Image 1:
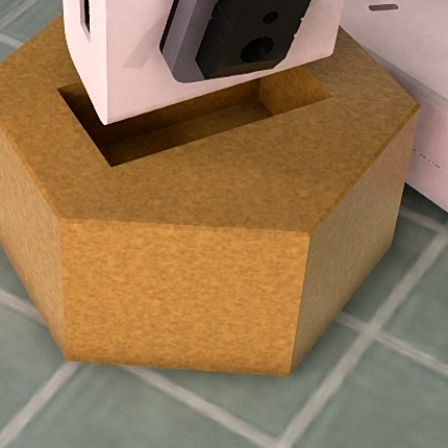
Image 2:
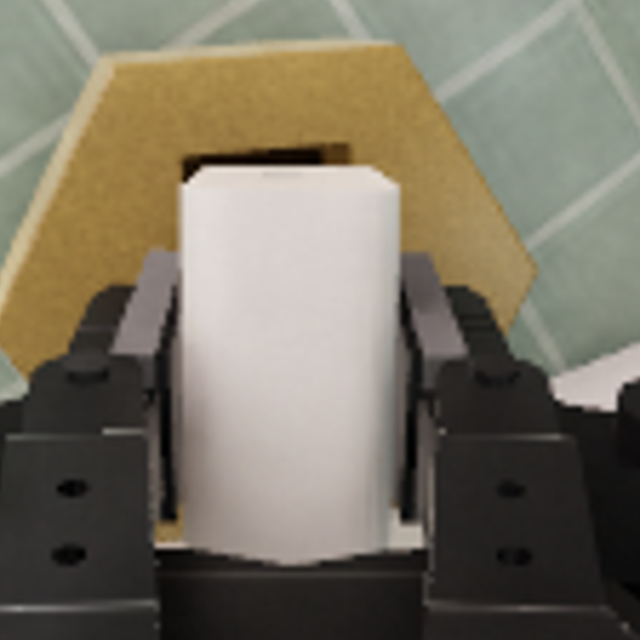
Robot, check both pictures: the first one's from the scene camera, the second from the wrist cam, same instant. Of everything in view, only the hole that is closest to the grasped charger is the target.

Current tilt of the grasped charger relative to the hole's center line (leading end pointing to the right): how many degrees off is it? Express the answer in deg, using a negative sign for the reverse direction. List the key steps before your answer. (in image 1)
Leading end at [196, 56]
10 mm back along its center line: [198, 23]
If it were straight, that would be at [198, 16]
The difference has a component of 0.8 px to the right
At about 4.95 px/mm, that's 0.8 / 4.95 = 0.2 mm
Its rear end leans asin(0.2 / 10) = 1° that way, so its leading end points to the left
Final answer: -1
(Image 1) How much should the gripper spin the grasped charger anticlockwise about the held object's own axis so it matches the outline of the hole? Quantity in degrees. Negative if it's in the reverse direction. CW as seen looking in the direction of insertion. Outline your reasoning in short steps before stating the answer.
Across its leading end, its midline runs from [85, 89] to [303, 23]
Matched to the hole, that would run from [89, 96] to [299, 17]
So it's rolled about 4° clockwise
Final answer: 4
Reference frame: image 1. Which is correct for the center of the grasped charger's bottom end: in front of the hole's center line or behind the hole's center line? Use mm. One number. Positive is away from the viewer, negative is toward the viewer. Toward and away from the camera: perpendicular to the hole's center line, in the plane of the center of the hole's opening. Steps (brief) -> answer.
Image 1: leading end at [196, 56], hole at [193, 92]
Image 2: leading end at [288, 320], hole at [276, 303]
Let g be the gap along the axis, d the offset away from image 1's camera, and s the offset to the right in image 1
s ≈ 0.2 mm
In image 1 it looks 7.7 mm out along the axis: 0.78 g + 0.62 d = 7.7
In image 2 it looks 3.3 mm out along the axis: 0.32 g + 0.84 d + 0.44 s = 3.3
Solving: g = 9.8 mm, d = 0.1 mm
Final answer: 0.1
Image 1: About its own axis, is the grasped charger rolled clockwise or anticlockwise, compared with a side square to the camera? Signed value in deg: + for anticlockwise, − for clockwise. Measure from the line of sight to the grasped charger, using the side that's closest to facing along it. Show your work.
Across its leading end, its midline runs from [85, 89] to [303, 23]
Square to the camera, that would run from [79, 48] to [314, 63]
So it's rolled about 26° anticlockwise
Final answer: 26
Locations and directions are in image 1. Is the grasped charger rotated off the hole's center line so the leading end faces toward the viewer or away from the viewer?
Away
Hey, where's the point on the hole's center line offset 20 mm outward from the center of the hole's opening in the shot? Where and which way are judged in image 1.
[197, 15]
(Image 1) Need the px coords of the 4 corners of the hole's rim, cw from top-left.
[56, 88], [266, 26], [333, 97], [111, 167]
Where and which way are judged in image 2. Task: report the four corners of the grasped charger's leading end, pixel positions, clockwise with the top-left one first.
[219, 165], [360, 166], [355, 467], [220, 466]
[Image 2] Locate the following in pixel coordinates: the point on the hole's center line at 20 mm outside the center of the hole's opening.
[302, 337]
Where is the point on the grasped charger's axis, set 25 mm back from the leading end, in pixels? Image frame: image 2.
[288, 355]
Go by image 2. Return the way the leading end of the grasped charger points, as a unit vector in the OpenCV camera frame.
[-0.02, -0.09, 1.00]
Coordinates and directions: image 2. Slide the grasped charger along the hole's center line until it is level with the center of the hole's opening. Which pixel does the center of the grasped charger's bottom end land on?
[276, 305]
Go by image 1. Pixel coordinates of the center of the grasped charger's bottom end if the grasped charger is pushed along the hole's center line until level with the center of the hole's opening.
[194, 92]
